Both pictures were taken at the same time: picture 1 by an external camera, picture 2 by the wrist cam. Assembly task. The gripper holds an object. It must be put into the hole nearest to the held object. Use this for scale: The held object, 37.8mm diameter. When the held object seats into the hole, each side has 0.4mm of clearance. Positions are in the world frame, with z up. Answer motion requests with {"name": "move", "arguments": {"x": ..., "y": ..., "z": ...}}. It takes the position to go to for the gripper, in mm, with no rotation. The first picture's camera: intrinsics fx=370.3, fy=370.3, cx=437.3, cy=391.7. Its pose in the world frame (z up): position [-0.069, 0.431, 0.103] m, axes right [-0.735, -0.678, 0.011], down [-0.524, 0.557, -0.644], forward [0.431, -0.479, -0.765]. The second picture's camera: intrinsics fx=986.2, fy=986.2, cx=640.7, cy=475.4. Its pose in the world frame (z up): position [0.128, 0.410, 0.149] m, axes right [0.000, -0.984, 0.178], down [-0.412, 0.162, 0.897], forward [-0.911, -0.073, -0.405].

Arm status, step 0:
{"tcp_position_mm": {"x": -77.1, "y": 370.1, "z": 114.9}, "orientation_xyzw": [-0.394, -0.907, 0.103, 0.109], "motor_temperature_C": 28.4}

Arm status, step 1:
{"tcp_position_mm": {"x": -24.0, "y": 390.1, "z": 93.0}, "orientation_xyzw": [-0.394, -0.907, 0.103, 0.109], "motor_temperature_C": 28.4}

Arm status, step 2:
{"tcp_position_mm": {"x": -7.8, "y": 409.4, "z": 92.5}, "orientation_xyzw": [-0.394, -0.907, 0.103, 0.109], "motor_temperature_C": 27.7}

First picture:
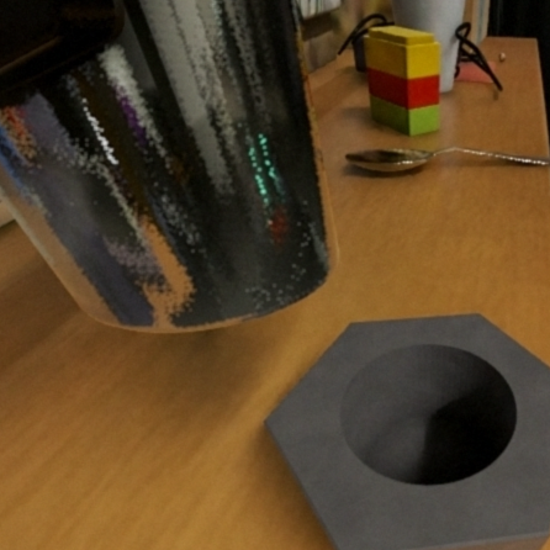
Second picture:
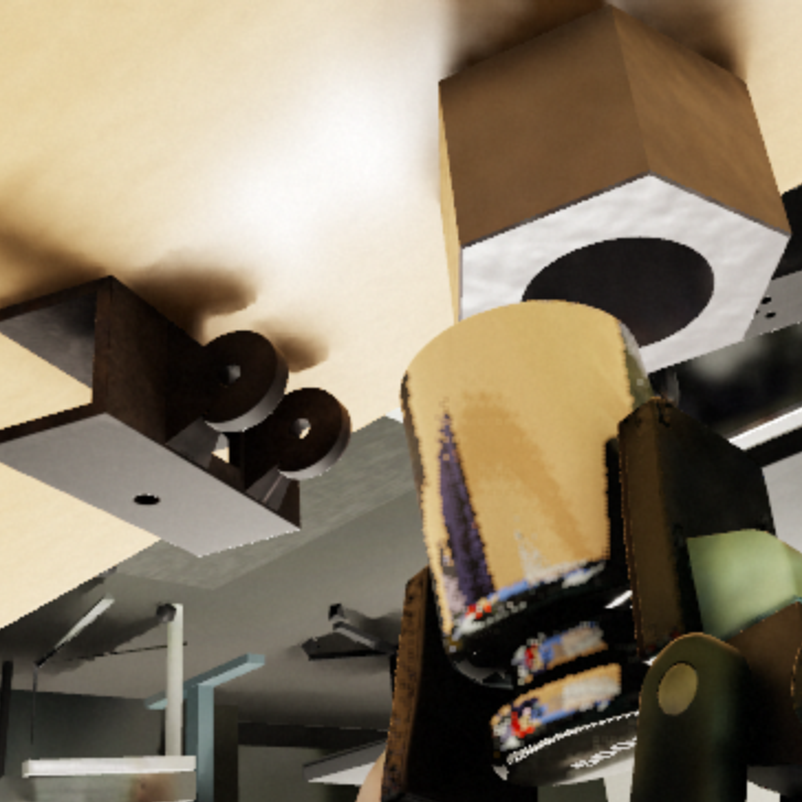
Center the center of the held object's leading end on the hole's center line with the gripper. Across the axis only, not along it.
{"name": "move", "arguments": {"x": -35.0, "y": 389.5, "z": 92.5}}
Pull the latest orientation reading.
[-0.394, -0.907, 0.103, 0.109]
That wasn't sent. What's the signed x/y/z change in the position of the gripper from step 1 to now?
{"x": 16.2, "y": 19.3, "z": -0.5}
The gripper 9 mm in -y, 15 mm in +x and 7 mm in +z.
{"name": "move", "arguments": {"x": 7.2, "y": 400.4, "z": 99.5}}
